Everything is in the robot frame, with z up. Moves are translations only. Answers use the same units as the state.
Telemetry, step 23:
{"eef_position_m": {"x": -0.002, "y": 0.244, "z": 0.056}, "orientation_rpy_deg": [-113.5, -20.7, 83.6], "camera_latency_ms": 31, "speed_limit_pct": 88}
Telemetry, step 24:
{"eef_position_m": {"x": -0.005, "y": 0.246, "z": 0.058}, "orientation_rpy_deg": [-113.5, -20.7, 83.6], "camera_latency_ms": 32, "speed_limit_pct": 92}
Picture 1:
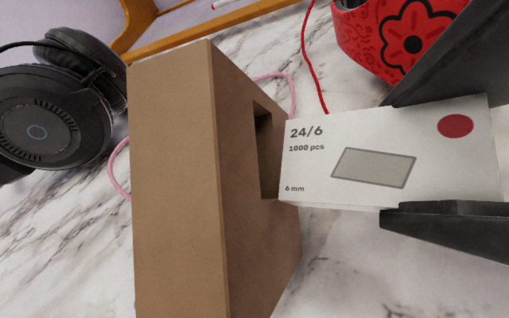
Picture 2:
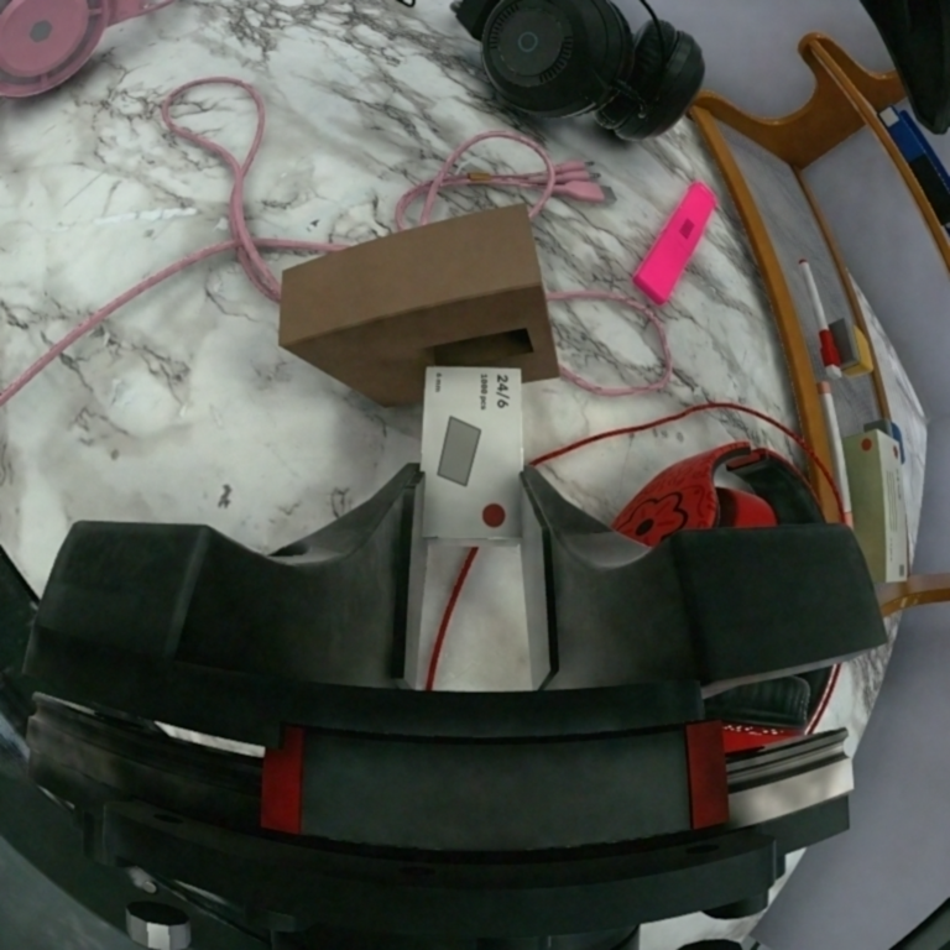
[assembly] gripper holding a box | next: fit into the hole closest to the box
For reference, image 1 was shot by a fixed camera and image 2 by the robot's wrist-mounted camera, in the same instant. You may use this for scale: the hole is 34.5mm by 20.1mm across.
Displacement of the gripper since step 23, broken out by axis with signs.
{"x": -0.003, "y": 0.002, "z": 0.002}
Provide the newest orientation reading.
[-113.5, -20.7, 83.6]
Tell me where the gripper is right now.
{"x": -0.005, "y": 0.246, "z": 0.058}
